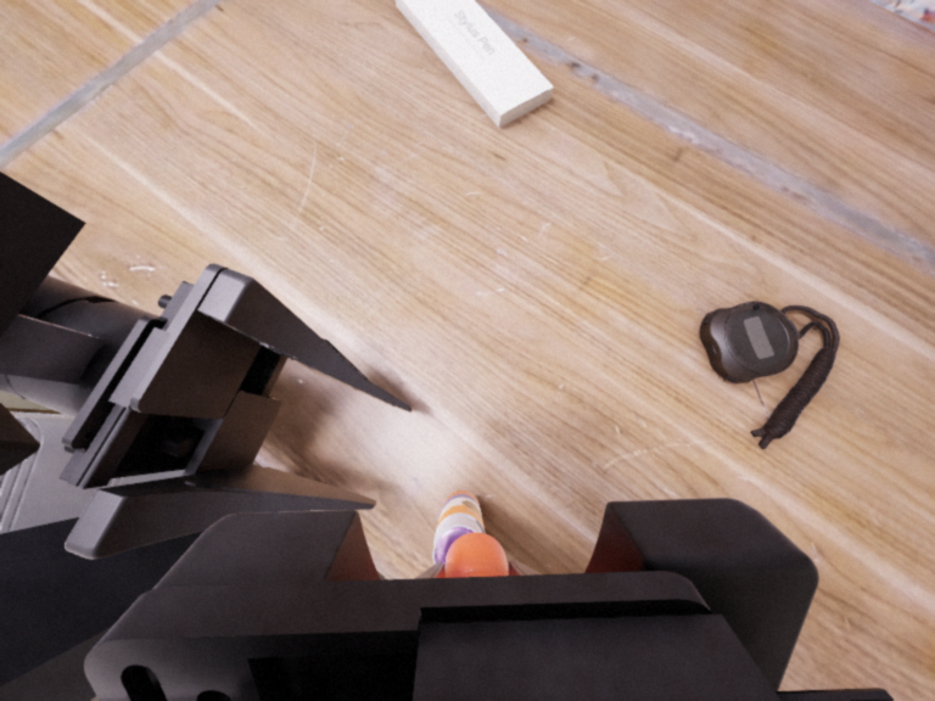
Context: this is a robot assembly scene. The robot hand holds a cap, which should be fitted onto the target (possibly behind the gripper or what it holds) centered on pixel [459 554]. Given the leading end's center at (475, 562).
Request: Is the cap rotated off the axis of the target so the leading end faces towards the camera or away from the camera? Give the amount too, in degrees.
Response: Towards, 13 deg
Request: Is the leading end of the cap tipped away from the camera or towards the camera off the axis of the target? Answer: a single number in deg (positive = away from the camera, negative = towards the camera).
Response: -13
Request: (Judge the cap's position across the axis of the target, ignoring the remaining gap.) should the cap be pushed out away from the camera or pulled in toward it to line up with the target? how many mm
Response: pulled in toward the camera, 2.2 mm
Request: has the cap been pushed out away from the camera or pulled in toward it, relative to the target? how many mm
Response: pushed out away from the camera, 2.2 mm
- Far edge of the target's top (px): (459, 584)
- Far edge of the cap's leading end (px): (476, 593)
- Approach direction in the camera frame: [-0.01, 0.23, 0.97]
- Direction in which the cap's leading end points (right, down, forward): [0.00, 0.01, 1.00]
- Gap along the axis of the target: 4.7 mm
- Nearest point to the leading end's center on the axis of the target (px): (459, 557)
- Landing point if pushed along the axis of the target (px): (475, 559)
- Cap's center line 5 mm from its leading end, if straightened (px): (476, 566)
